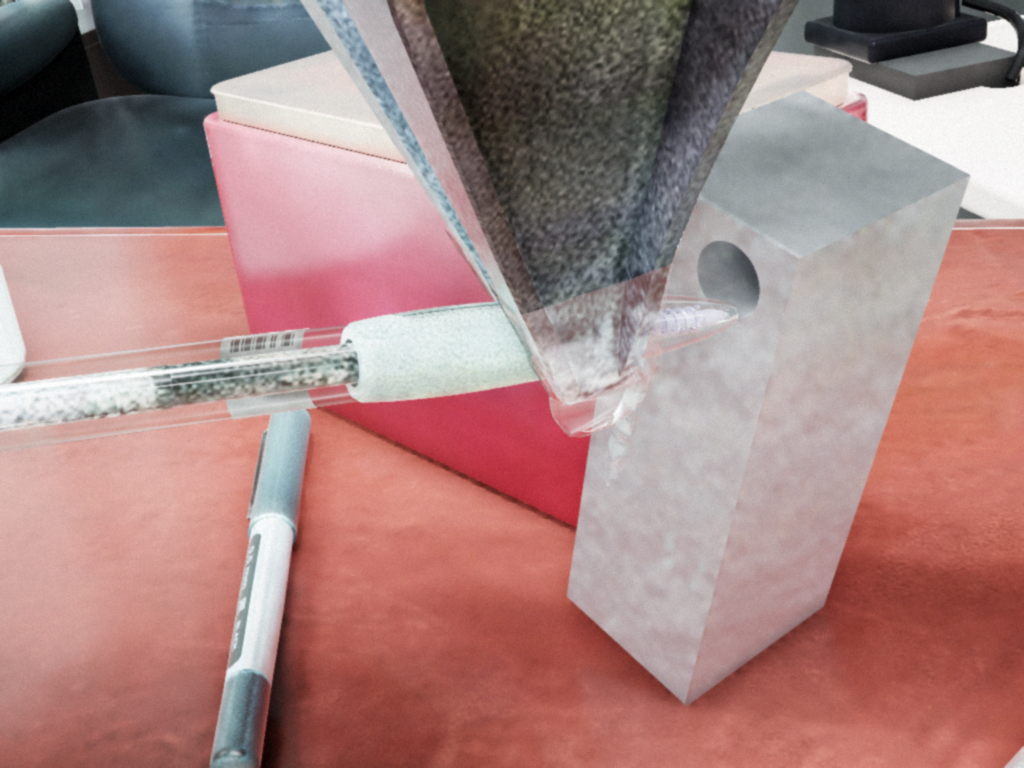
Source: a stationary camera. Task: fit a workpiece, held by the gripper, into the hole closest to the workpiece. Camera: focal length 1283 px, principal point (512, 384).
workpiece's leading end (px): (733, 313)
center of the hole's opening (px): (727, 279)
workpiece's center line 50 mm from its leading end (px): (397, 357)
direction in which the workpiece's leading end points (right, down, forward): [0.91, -0.13, 0.40]
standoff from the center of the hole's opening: 0.0069 m
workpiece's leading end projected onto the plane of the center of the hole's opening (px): (766, 297)
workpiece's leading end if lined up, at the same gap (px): (695, 295)
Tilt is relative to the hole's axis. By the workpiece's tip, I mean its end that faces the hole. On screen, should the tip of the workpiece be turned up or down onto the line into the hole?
up
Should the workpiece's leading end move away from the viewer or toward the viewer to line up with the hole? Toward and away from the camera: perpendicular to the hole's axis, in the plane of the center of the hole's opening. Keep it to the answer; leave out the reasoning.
away
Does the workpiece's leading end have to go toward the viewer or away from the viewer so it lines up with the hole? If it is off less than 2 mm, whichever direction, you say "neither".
away
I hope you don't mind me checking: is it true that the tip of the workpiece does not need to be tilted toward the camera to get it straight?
Yes
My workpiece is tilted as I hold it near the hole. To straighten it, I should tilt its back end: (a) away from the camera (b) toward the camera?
b
